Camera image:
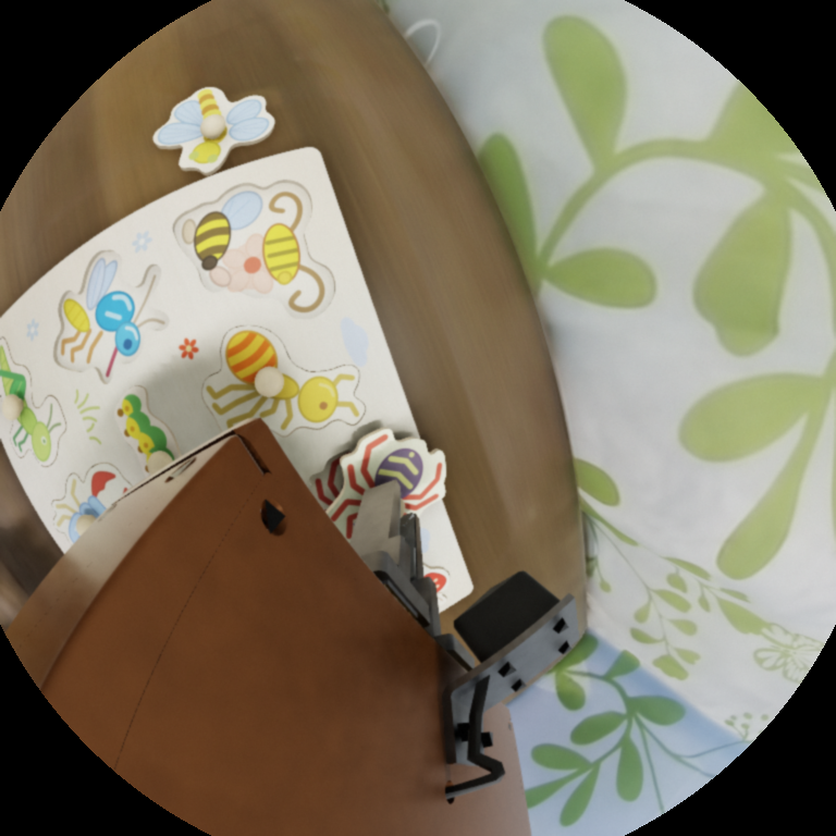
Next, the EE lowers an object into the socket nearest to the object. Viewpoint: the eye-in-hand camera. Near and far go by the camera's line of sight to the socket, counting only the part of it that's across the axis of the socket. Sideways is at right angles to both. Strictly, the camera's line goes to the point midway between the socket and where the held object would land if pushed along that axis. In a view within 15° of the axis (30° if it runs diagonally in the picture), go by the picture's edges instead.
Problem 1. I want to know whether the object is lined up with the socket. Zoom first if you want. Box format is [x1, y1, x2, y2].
[240, 330, 500, 590]
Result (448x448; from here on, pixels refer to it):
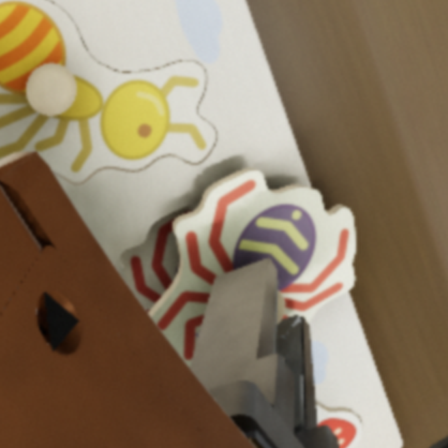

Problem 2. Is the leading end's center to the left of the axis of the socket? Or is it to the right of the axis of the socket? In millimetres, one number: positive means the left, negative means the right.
-17.6

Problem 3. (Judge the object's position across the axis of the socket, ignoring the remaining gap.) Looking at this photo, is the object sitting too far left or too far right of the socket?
It's sitting too far right.

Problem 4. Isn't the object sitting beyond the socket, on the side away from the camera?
No

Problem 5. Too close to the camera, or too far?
Too close.

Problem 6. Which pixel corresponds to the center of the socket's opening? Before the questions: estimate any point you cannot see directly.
(204, 307)

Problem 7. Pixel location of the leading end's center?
(256, 278)

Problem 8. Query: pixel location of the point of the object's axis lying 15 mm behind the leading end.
(277, 300)

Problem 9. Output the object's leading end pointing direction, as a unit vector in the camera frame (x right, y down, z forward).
[-0.43, -0.20, 0.88]

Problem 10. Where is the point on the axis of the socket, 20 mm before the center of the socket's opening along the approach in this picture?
(223, 340)

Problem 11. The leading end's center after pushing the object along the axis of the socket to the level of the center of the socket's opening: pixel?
(244, 264)
